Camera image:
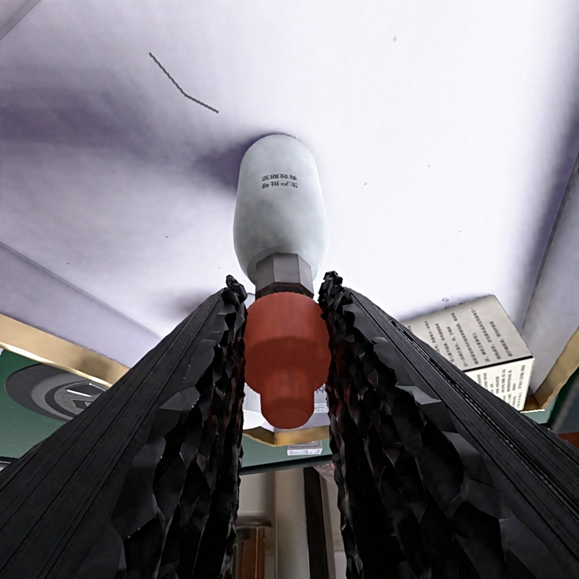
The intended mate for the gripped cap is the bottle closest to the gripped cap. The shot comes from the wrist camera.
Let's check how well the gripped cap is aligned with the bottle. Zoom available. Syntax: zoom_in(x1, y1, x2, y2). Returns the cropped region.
zoom_in(160, 260, 390, 490)
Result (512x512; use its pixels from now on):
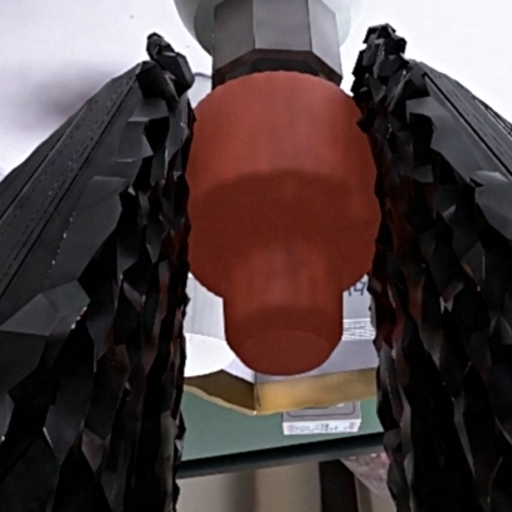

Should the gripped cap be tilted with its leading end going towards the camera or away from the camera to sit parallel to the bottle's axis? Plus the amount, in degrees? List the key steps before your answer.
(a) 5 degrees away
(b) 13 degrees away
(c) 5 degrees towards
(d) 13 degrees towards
If it were straight, the gripped cap would be seen about 58° from end-on
It's seen about 45° from end-on
Its tail end leans 58 - 45 = 13° towards the camera, so its leading end points away from the camera
=> d

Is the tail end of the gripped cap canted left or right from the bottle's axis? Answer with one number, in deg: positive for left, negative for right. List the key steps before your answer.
Leading end at [277, 145]
20 mm back along its center line: [284, 340]
If it were straight, that would be at [283, 363]
The difference has a component of 1.8 px right
At about 13.18 px/mm, that's 1.8 / 13.18 = 0.1 mm
Its tail end leans asin(0.1 / 20) = 0° that way
=> 0
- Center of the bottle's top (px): [275, 91]
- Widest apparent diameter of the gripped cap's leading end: 194 px
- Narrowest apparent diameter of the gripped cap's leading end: 137 px
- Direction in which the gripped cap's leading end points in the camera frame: [-0.04, -0.62, 0.79]
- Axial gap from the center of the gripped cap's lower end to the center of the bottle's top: 6.5 mm
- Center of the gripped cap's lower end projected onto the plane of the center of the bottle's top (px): [275, 92]
